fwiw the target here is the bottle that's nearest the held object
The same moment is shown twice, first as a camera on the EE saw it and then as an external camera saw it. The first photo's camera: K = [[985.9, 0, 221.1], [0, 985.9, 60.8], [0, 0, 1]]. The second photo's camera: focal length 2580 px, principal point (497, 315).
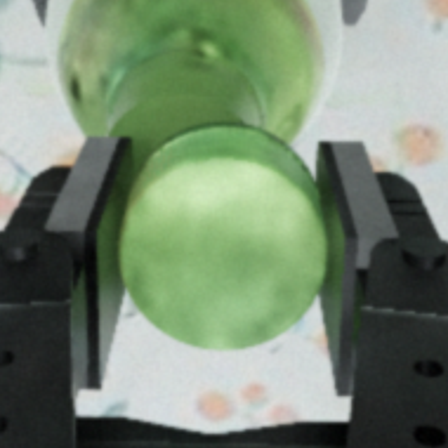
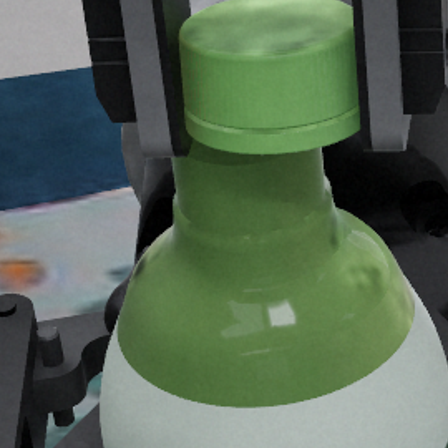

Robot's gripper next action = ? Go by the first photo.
Swing the held object's tail end 10 degrees further from the camera, pivoting on its leading end. Shift the held object 7 mm to the left and 6 mm nearer to the camera. Then slide it straight on.
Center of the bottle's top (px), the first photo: (180, 166)
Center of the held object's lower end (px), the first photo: (224, 214)
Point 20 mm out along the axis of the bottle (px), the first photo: (173, 235)
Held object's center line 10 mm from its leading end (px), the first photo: (223, 238)
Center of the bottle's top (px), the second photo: (243, 123)
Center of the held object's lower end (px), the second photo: (278, 118)
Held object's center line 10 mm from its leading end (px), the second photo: (273, 61)
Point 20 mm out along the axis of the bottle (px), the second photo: (229, 19)
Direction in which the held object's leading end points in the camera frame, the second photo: [0.04, 0.89, 0.44]
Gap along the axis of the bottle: 4 mm
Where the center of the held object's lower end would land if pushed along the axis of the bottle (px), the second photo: (281, 141)
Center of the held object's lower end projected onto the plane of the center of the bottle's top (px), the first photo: (224, 199)
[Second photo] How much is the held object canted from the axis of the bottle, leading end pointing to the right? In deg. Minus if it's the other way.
-2
